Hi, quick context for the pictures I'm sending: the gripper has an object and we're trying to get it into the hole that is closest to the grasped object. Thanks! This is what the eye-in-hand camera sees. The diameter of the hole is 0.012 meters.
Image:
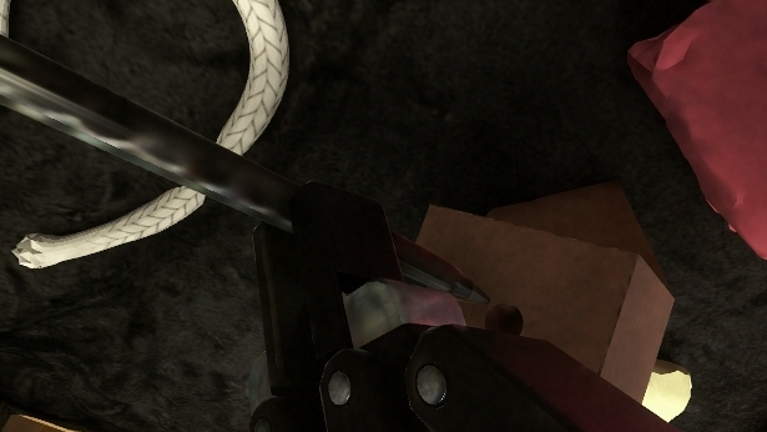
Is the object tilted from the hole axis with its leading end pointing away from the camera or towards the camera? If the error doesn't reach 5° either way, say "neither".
Towards
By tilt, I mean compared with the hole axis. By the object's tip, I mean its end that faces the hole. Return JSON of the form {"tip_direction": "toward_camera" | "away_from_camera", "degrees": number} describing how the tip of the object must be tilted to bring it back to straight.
{"tip_direction": "away_from_camera", "degrees": 18}
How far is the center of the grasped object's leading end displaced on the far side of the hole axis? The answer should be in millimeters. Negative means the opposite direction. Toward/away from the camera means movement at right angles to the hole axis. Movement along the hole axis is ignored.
-0.3
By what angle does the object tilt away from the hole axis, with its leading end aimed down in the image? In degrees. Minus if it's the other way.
0
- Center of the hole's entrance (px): (503, 323)
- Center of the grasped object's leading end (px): (487, 300)
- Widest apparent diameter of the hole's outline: 41 px
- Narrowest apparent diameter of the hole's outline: 38 px
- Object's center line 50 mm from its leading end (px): (343, 232)
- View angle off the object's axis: 44°
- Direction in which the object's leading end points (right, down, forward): [0.74, 0.38, 0.56]
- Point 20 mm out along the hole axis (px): (474, 310)
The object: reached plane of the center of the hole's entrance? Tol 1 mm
No
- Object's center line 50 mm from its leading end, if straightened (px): (386, 252)
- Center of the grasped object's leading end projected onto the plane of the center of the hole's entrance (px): (509, 311)
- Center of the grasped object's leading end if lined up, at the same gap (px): (481, 313)
